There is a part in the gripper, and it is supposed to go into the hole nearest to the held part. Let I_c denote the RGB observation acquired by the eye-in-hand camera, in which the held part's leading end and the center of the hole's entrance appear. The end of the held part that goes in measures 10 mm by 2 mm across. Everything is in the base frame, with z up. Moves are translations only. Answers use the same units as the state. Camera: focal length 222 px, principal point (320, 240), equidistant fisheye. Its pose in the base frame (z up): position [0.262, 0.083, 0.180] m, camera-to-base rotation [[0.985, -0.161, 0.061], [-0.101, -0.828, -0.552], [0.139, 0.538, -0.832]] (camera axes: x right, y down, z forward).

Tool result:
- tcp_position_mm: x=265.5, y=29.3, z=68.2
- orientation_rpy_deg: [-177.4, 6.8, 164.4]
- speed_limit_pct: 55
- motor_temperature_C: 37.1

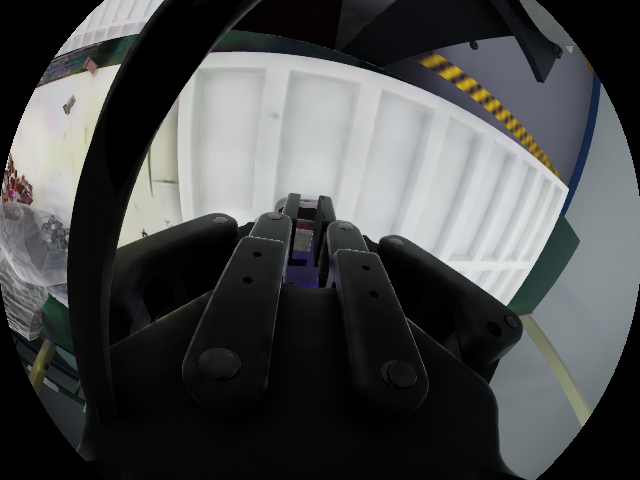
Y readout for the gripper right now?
29.3 mm
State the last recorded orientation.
[-177.4, 6.8, 164.4]
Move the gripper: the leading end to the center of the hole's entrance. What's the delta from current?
x=-4.5, y=-10.9, z=-2.8
